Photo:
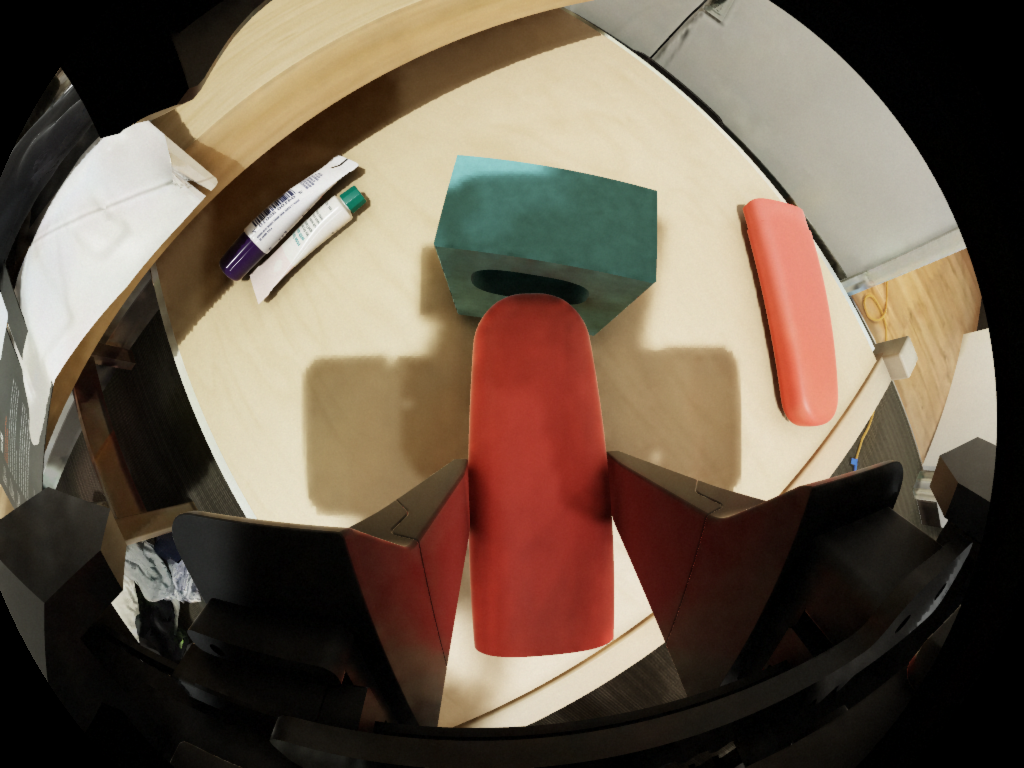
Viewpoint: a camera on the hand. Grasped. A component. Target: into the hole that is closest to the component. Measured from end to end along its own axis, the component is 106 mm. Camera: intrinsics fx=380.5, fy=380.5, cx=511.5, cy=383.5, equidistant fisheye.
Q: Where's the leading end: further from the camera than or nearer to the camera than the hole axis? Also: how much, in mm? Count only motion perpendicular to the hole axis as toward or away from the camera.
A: 2 mm further
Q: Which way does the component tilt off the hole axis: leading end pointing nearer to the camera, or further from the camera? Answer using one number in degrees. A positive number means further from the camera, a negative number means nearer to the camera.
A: +4
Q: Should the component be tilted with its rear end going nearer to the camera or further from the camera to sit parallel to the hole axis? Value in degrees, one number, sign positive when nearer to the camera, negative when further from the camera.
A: -4
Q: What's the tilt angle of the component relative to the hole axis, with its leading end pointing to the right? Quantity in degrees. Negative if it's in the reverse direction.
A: -11
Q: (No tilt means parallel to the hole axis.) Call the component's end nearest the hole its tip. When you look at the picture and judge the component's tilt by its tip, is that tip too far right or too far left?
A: The tip is too far left.
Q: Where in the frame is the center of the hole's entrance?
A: (529, 288)
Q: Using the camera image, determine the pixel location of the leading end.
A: (529, 298)
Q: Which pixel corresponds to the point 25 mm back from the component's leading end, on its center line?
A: (533, 378)
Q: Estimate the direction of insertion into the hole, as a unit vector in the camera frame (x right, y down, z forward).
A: [0.15, -0.98, 0.10]
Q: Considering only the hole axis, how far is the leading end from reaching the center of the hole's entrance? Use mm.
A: 3 mm
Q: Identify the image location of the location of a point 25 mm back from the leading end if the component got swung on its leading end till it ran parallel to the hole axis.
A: (517, 378)
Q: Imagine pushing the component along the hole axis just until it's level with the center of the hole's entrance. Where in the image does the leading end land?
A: (530, 290)
